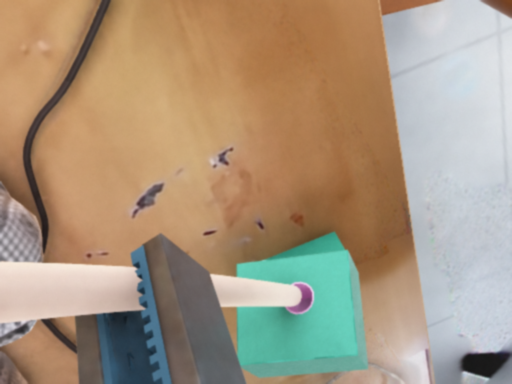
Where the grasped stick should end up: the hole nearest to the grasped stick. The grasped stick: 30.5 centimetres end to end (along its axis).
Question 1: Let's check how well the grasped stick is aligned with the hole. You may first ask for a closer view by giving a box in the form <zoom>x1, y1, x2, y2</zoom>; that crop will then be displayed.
<zoom>240, 250, 340, 350</zoom>
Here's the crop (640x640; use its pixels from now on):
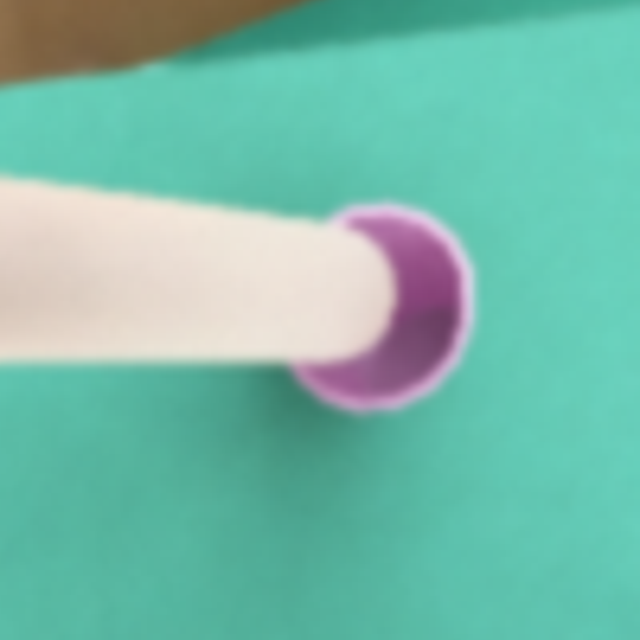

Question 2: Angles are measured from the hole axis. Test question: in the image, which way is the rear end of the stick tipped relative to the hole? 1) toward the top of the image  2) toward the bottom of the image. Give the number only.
2

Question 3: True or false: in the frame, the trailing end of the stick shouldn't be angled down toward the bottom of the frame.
True

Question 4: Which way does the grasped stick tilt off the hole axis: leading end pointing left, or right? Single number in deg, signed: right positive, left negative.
1.0

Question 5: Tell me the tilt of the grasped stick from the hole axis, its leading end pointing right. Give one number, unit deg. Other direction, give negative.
1.0
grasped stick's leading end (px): (329, 292)
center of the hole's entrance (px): (374, 306)
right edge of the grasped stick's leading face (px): (396, 286)
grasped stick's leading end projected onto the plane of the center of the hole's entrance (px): (341, 305)
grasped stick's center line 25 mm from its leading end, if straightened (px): (248, 198)
